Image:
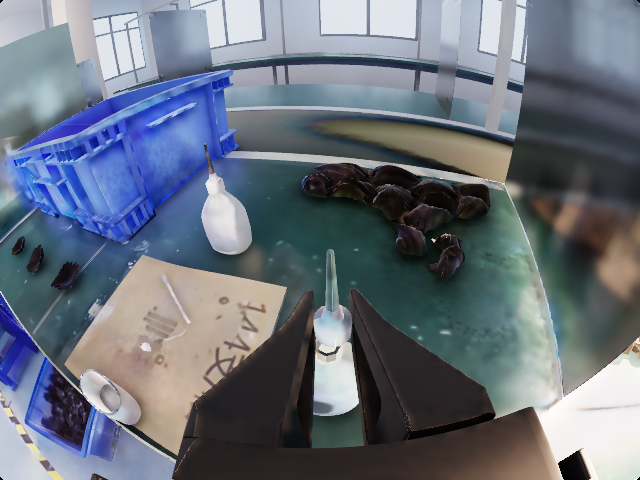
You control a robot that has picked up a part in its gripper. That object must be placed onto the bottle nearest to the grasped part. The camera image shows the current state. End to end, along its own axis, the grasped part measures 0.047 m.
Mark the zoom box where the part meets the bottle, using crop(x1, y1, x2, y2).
crop(270, 260, 400, 390)
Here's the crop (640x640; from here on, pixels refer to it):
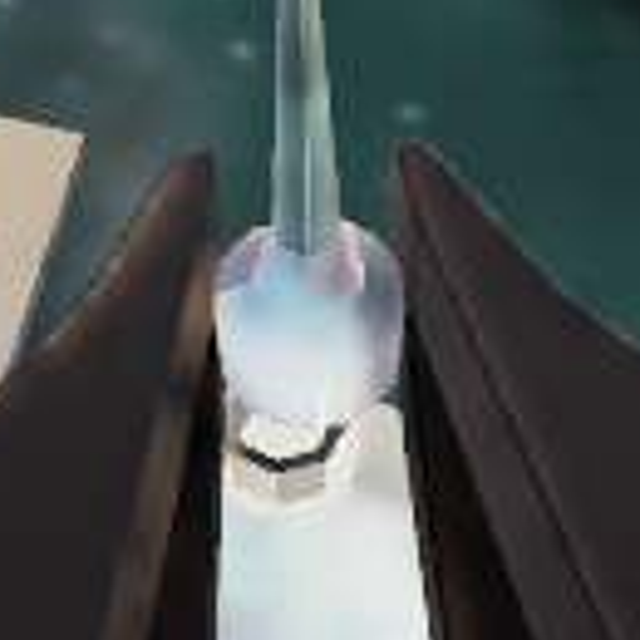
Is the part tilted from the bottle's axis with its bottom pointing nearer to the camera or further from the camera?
nearer
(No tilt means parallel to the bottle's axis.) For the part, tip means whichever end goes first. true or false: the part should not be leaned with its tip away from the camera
false
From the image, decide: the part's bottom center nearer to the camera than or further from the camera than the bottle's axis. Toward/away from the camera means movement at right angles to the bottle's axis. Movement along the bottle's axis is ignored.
further
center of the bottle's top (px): (282, 413)
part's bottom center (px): (310, 351)
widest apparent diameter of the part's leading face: 186 px
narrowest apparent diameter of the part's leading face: 156 px
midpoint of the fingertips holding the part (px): (303, 199)
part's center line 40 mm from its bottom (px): (298, 32)
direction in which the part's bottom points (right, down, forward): [0.05, 0.77, 0.64]
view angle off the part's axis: 31 degrees
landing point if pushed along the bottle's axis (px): (310, 388)
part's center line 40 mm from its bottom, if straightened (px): (314, 48)
